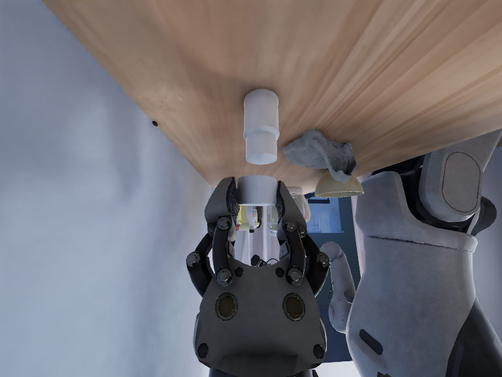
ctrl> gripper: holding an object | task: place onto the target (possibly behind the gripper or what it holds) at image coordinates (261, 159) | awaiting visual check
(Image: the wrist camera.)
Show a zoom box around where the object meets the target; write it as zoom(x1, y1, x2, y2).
zoom(200, 140, 310, 250)
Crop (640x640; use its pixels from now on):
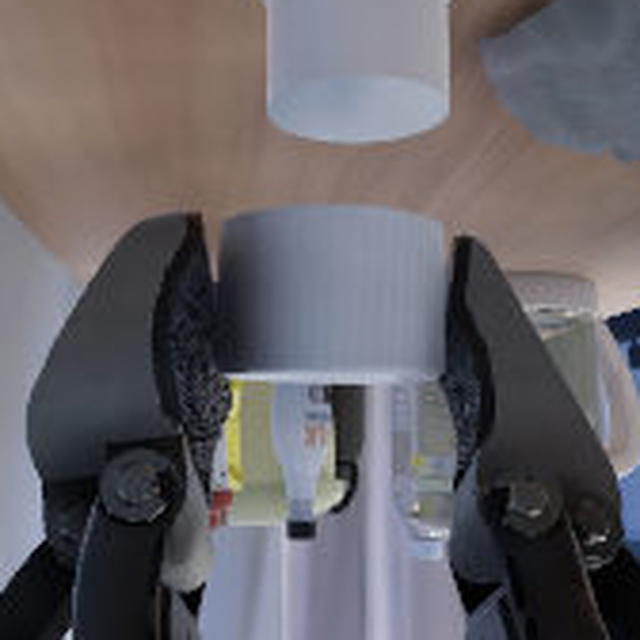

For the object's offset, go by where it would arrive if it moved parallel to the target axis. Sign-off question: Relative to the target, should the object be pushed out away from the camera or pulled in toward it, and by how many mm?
Out away from the camera, 6.7 mm

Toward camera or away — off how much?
6.7 mm toward the camera.
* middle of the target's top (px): x=357, y=112
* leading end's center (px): x=330, y=231
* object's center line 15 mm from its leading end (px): x=329, y=322
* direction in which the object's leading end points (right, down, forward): [0.02, -0.99, 0.16]
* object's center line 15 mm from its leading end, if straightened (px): x=330, y=322
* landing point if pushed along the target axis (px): x=330, y=98
